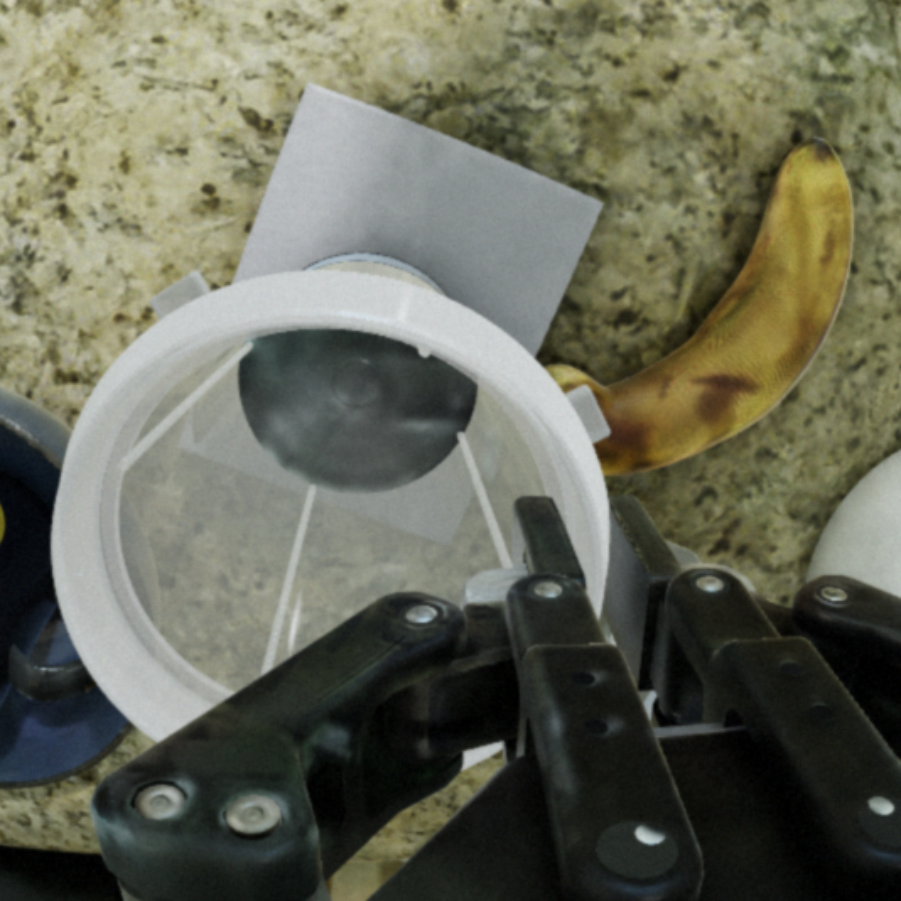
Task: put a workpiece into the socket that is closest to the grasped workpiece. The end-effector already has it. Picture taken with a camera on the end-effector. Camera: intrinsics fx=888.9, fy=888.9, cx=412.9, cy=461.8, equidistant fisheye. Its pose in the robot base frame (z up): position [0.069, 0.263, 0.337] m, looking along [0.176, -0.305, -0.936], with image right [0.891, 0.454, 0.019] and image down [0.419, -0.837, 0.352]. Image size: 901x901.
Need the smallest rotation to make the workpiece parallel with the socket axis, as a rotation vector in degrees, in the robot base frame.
[-1, 0, 0]

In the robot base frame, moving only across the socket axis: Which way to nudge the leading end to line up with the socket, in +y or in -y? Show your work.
Move right ≈ -0.8 mm, along [0.89, 0.45, 0.00]
Move down in the image ≈ 4.7 mm, along [0.45, -0.89, 0.00]
y: -0.8 × 0.45 + 4.7 × -0.89 = -4.5 mm
So: -y

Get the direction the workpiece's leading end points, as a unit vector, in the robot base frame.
[0.00, 0.02, -1.00]

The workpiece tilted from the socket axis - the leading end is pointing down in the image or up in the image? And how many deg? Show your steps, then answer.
Leading end at (361, 356)
50 mm back along its center line: (354, 400)
If it were straight, that would be at (355, 398)
The difference has a component of 2.6 px down in the image
At about 3.37 px/mm, that's 2.6 / 3.37 = 0.8 mm
Its tail end leans asin(0.8 / 50) = 1° that way, so its leading end points up in the image
So: up, 1 degree

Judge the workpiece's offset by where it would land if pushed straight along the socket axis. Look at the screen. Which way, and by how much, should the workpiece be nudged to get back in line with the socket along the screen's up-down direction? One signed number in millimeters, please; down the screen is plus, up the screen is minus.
+4.7 mm

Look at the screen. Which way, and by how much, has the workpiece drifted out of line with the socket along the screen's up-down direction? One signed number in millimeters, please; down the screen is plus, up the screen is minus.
-4.7 mm

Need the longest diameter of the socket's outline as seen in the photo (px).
213 px

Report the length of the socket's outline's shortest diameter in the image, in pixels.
205 px

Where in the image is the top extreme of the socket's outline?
(359, 252)

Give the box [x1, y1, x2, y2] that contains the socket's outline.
[255, 252, 467, 458]

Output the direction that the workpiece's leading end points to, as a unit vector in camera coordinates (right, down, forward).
[-0.01, -0.37, 0.93]

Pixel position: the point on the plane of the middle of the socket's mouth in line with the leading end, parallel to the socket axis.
(363, 345)
